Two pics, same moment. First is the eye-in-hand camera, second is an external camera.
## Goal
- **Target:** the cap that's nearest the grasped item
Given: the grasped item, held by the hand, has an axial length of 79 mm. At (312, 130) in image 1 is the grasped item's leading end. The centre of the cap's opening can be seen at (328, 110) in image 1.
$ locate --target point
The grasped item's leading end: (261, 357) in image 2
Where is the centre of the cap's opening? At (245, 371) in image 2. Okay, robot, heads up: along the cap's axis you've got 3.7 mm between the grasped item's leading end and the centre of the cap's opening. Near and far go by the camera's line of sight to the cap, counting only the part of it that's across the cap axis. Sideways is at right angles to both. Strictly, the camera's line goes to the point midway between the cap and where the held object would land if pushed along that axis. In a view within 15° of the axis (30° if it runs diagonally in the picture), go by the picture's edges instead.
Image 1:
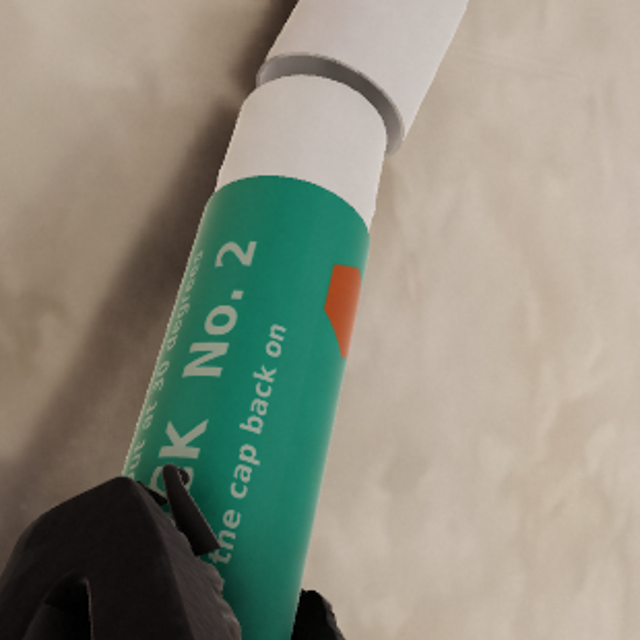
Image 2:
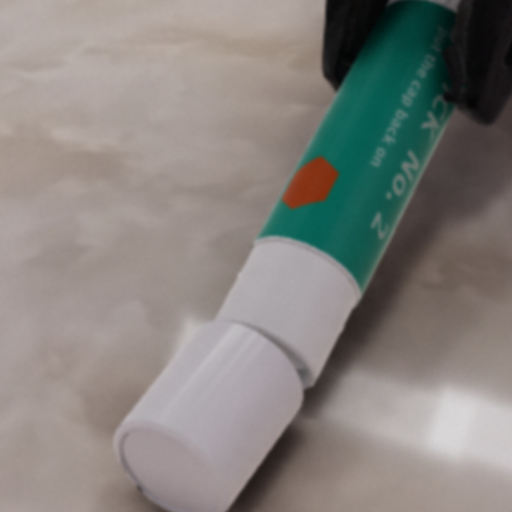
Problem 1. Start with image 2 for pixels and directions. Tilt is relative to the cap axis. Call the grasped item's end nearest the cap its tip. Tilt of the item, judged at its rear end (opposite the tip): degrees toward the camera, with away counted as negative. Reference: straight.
13.1°
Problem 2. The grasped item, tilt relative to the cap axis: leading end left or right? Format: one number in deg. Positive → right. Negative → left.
8.5
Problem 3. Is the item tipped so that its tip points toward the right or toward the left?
Its tip points toward the right.
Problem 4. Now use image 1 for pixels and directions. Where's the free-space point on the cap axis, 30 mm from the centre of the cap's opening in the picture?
(221, 316)
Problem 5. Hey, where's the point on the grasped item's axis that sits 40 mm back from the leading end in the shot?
(238, 418)
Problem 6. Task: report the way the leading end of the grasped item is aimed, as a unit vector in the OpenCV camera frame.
[0.24, -0.84, 0.49]
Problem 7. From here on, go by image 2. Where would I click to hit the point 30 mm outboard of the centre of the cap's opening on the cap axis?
(335, 252)
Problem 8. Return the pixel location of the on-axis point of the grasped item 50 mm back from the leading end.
(387, 116)
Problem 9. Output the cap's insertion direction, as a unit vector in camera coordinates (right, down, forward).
[-0.51, 0.57, -0.64]
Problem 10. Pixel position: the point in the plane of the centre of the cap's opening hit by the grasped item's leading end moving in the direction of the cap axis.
(249, 373)
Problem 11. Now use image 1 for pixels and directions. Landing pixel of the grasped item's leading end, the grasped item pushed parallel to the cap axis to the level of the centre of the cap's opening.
(324, 107)
